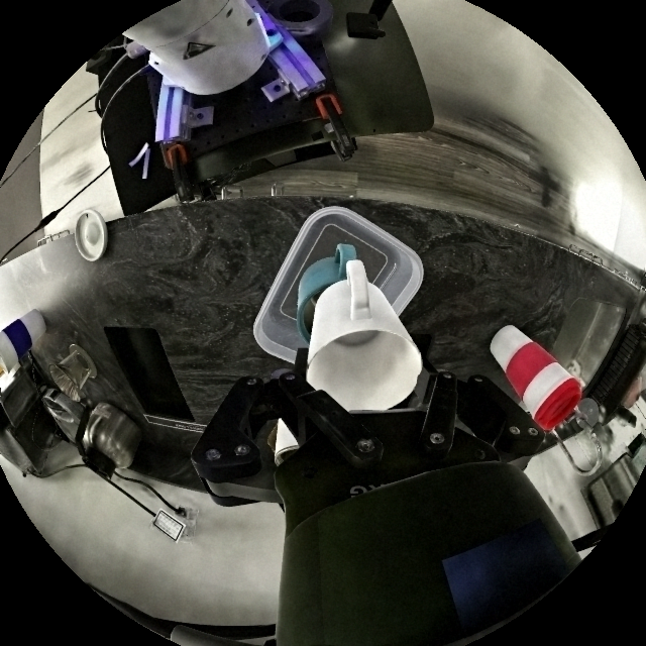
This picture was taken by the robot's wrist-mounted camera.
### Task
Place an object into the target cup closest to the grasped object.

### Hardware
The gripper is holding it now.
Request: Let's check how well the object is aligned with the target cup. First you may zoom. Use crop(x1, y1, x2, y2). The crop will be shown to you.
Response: crop(210, 230, 450, 470)
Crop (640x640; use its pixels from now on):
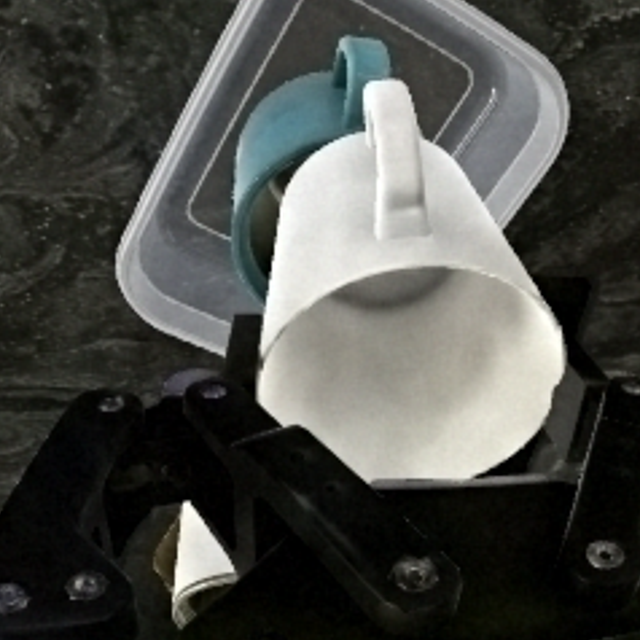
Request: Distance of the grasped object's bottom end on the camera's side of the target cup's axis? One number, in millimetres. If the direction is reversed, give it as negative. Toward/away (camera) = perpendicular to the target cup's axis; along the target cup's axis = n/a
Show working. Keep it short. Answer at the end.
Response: Leading end at (378, 222), target cup at (346, 244)
Gap along the axis ≈ 10.3 mm
Pushed straight in, it lands at (374, 207)
Its miss has a component of 29.8 px closer to the camera
Scale that way ≈ 2.49 px/mm
Offset = 29.8 / 2.49 = 12.0 mm
So: +12.0
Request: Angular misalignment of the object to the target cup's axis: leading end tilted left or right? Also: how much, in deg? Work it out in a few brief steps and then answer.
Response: Leading end at (378, 222)
50 mm back along its center line: (397, 312)
If it were straight, that would be at (403, 311)
The difference has a component of 5.8 px left
At about 3.76 px/mm, that's 5.8 / 3.76 = 1.5 mm
Its tail end leans asin(1.5 / 50) = 2° that way, so its leading end points right
So: 2° right
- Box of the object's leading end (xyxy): [279, 130, 474, 301]
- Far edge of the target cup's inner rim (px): (366, 325)
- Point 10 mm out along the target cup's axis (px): (349, 259)
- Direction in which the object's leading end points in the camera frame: [0.00, -0.51, 0.86]
